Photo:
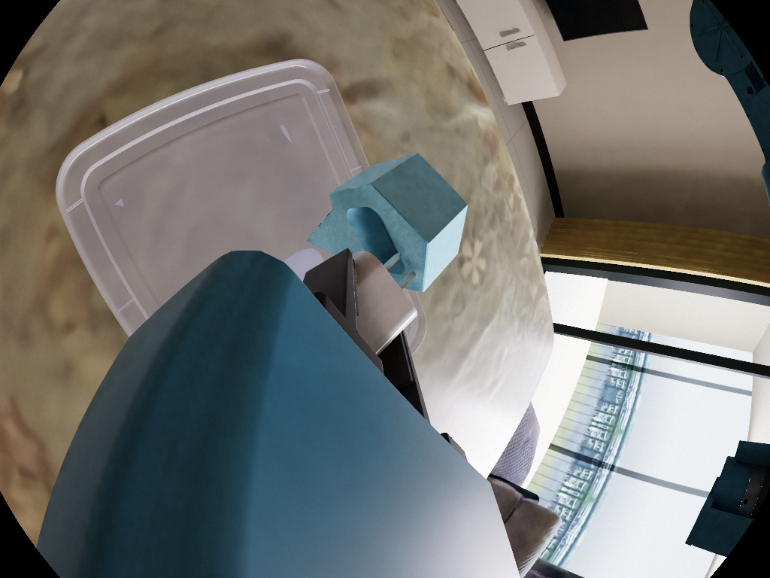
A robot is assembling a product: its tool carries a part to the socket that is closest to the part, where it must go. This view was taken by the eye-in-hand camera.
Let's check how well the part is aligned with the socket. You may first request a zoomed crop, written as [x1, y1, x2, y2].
[320, 180, 510, 370]
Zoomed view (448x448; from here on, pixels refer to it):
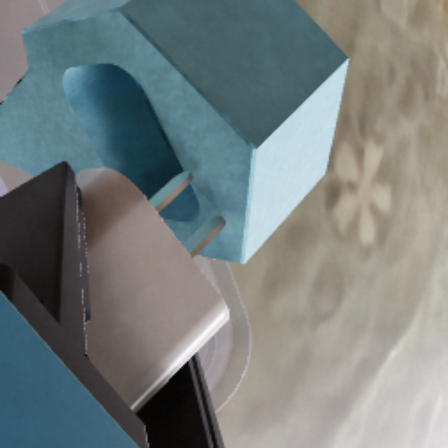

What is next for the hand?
Swing the part's tail end 11 degrees towards the camera, pivoting on its leading end. Twist it 12 degrees clockwise, as seen from its tail end. Move the part 19.8 mm up in the image and 11.7 mm away from the camera. Then guide it straight in.

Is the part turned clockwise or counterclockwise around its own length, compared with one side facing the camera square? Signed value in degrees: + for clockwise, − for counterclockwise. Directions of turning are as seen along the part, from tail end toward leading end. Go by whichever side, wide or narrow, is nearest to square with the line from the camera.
21

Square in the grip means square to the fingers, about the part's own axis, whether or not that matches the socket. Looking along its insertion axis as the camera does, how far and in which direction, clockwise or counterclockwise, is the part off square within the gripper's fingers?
It's 12° counterclockwise off square in the fingers.
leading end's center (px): [206, 195]
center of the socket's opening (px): [129, 146]
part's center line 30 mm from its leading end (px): [107, 289]
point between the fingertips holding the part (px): [88, 289]
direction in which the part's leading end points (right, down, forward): [0.70, -0.67, 0.26]
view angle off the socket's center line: 59 degrees
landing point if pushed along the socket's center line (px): [209, 192]
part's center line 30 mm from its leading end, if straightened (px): [114, 285]
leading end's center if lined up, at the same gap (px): [126, 149]
